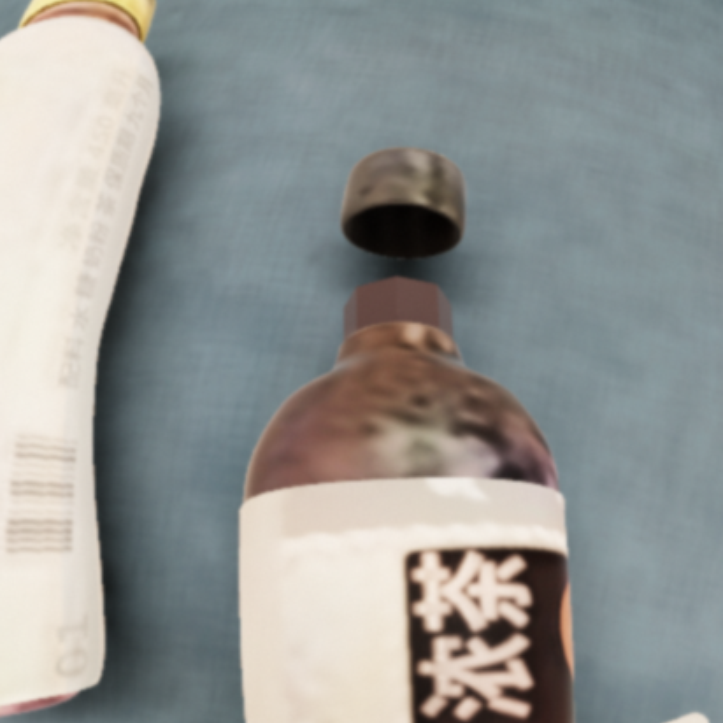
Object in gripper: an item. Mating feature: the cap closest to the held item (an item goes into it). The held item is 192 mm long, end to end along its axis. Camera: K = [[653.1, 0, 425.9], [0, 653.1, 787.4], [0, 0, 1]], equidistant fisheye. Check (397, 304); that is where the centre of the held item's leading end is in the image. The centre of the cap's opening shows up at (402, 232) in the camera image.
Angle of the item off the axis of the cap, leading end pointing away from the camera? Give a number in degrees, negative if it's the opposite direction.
7.4

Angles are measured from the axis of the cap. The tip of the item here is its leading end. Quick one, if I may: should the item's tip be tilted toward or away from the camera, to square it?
Toward

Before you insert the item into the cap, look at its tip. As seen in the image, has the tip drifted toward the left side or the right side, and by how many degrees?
The left side, 5.1 degrees

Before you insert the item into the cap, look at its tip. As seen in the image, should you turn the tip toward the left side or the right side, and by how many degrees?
The right side, 5.1 degrees
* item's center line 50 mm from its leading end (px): (403, 511)
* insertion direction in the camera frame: [0.07, -0.96, -0.27]
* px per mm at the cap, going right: 4.5
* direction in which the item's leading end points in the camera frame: [-0.03, -0.99, -0.15]
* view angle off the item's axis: 56.2°
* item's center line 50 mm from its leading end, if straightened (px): (380, 517)
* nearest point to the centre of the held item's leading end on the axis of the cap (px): (394, 305)
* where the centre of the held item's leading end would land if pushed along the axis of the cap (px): (404, 231)
